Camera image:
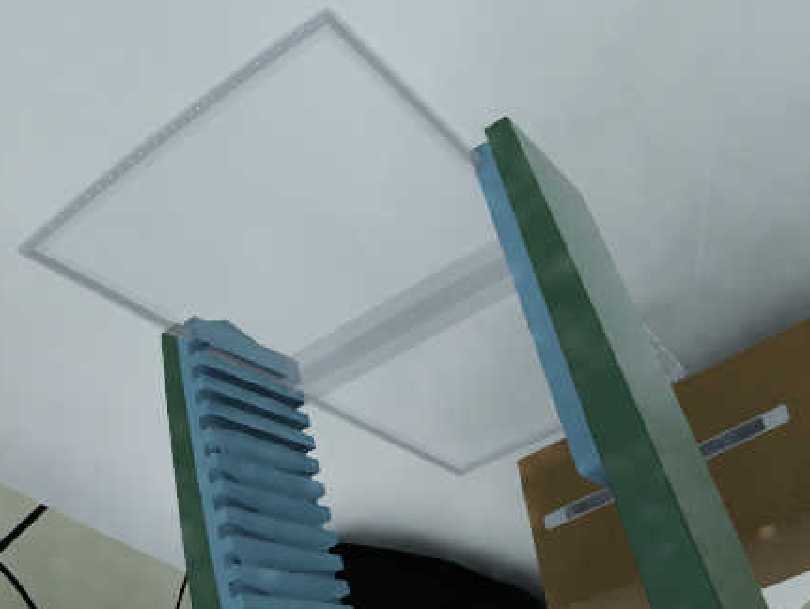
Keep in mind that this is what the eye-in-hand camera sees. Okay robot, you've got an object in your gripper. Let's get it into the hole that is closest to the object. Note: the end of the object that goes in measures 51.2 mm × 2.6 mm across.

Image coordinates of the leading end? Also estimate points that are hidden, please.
[567, 426]
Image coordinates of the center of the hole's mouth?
[660, 470]
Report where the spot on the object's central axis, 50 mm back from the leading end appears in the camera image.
[426, 327]
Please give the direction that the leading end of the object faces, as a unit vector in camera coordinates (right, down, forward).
[0.46, 0.32, 0.83]
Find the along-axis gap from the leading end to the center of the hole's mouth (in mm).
34 mm
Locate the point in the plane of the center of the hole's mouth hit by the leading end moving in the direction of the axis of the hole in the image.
[650, 463]
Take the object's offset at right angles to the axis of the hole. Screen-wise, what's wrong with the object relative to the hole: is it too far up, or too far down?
It's too far up on the screen.
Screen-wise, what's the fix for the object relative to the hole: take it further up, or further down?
Take it further down on the screen.
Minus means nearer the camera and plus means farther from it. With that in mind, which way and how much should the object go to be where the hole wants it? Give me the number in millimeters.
-3 mm
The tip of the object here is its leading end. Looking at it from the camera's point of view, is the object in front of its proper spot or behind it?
behind
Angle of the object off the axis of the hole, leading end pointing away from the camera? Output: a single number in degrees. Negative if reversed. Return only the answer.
+6
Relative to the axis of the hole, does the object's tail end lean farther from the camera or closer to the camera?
closer
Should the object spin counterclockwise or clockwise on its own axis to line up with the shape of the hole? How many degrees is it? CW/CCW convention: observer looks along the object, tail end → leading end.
clockwise, 2 degrees
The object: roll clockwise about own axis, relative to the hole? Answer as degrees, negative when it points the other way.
-2
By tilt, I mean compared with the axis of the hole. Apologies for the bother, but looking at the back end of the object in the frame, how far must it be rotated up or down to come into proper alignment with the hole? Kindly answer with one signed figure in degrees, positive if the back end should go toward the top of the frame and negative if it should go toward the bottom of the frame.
-6°
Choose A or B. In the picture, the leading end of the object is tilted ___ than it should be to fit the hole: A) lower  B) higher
A
